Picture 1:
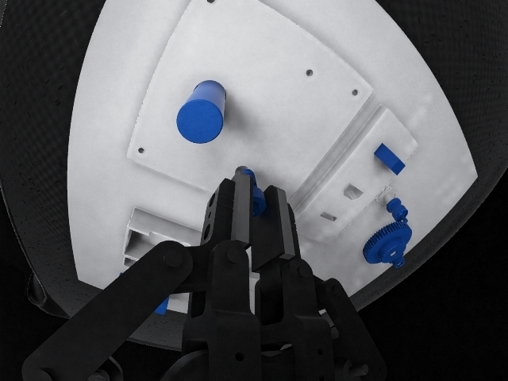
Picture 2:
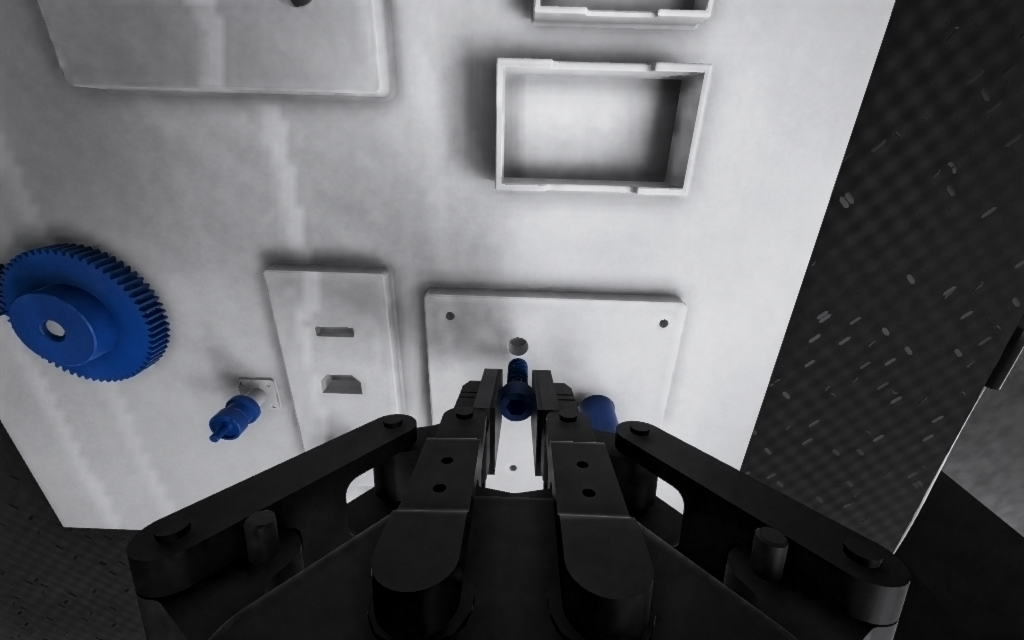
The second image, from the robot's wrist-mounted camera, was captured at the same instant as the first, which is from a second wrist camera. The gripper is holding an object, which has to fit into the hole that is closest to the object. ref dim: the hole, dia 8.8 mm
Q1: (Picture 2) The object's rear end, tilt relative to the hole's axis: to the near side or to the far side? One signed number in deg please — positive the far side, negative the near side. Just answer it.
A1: 1
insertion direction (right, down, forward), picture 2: [0.02, -0.41, 0.91]
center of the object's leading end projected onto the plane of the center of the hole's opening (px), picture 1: (245, 166)
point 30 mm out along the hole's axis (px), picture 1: (246, 204)
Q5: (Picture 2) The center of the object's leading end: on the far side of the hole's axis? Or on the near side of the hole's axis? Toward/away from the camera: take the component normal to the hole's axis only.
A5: far side
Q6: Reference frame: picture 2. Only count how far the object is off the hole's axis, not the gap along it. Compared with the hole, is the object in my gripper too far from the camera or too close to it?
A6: It's too far from the camera.
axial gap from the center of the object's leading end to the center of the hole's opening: 9 mm
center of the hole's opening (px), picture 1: (242, 172)
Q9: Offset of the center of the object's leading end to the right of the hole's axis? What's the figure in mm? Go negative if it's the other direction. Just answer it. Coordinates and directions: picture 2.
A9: 0
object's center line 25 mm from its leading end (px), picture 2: (516, 402)
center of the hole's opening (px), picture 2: (517, 346)
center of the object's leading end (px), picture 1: (246, 174)
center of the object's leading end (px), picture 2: (517, 366)
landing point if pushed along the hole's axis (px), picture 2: (518, 355)
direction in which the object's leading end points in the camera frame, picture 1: [-0.12, -0.59, 0.80]
